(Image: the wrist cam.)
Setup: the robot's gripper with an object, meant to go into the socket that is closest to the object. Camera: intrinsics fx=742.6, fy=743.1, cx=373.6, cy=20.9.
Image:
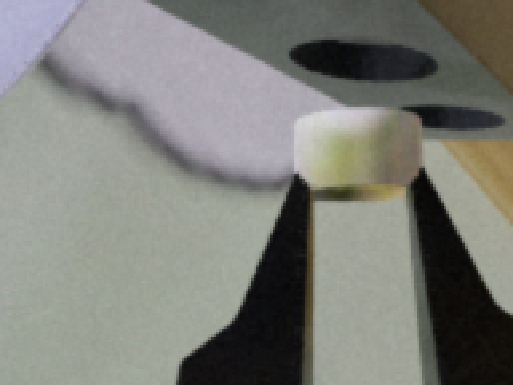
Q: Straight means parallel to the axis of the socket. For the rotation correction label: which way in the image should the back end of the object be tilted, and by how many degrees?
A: Left, 7°
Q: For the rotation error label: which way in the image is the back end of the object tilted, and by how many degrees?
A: Right, 7°
